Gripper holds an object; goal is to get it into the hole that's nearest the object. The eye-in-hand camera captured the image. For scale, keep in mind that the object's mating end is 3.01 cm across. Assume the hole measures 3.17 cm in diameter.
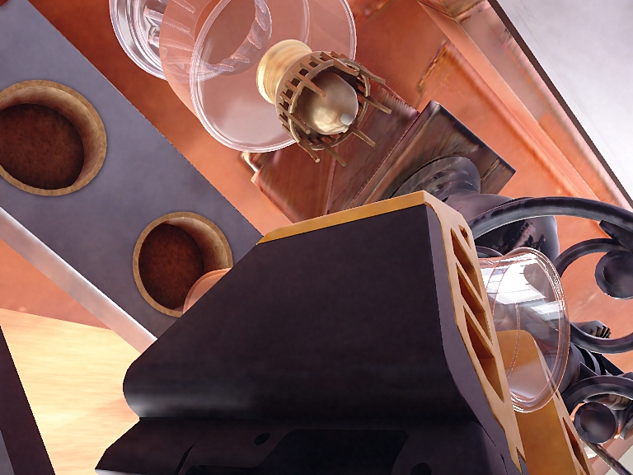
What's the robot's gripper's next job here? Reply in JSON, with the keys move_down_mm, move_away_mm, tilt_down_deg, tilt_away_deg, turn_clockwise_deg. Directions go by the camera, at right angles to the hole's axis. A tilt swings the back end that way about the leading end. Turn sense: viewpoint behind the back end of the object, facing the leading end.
{"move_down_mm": -16.6, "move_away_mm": -4.7, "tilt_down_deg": -1, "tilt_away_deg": -9, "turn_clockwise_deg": 0}
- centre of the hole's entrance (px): [184, 264]
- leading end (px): [221, 313]
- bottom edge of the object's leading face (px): [222, 358]
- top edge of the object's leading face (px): [220, 269]
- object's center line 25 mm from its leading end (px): [270, 316]
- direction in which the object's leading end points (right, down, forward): [-0.68, 0.06, 0.73]
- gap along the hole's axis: 0.0174 m
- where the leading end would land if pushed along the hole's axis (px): [199, 312]
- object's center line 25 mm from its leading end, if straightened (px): [259, 315]
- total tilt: 9°
